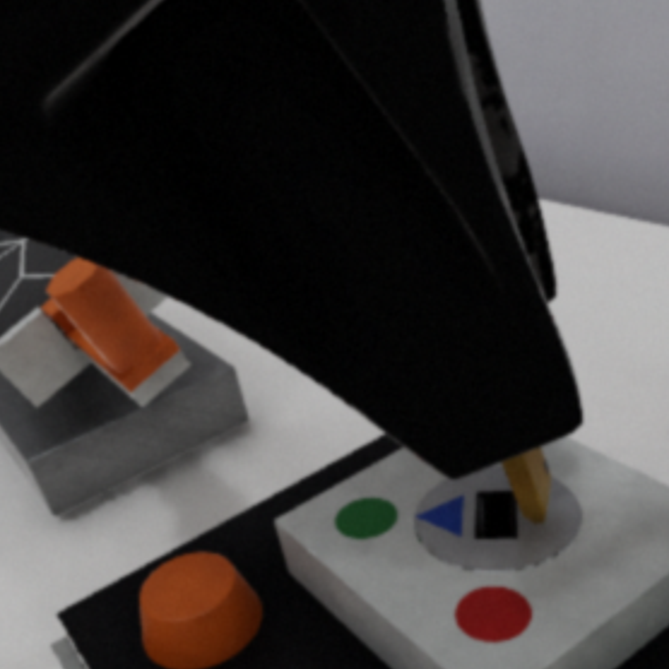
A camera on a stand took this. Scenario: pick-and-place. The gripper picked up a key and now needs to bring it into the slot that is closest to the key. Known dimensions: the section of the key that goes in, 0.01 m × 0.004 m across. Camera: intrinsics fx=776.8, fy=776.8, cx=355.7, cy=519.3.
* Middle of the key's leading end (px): (542, 508)
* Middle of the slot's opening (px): (496, 514)
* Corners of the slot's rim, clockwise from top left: (479, 493), (512, 492), (513, 535), (478, 536)
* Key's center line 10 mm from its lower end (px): (526, 466)
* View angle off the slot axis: 50°
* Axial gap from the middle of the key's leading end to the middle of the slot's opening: 1.1 mm
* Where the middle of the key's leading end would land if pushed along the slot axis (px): (542, 513)
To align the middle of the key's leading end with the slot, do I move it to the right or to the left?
Left
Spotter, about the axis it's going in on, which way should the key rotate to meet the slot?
Counterclockwise
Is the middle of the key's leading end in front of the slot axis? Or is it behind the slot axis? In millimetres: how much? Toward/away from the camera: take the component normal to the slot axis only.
0.1 mm in front
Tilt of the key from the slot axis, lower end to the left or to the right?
Right
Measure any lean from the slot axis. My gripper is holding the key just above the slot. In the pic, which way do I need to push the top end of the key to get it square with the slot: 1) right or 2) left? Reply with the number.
1
